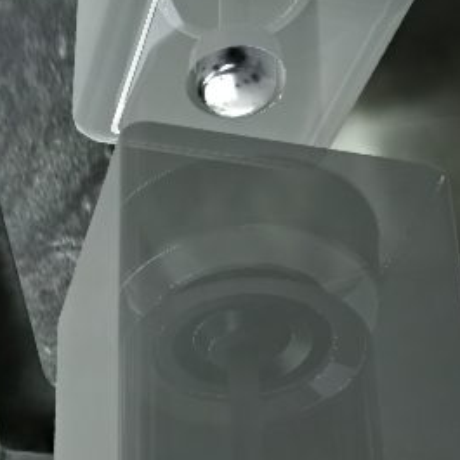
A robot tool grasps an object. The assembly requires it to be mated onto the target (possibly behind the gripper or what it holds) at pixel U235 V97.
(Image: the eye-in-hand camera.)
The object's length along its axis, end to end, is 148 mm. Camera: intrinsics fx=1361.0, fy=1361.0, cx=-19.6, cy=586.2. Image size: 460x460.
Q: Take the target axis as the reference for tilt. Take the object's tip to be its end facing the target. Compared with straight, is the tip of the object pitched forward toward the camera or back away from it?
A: The tip is pitched back away from the camera.
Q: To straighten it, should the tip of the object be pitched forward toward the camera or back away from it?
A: The tip should be pitched forward toward the camera.
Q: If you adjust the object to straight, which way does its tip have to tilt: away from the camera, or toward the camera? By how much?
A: Toward the camera, 4 degrees
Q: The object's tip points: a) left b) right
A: a
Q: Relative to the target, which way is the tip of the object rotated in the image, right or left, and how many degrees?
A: Left, 2 degrees
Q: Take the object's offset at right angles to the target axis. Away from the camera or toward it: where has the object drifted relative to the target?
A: Toward it
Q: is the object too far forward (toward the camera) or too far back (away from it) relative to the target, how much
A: too far forward, 4.5 mm
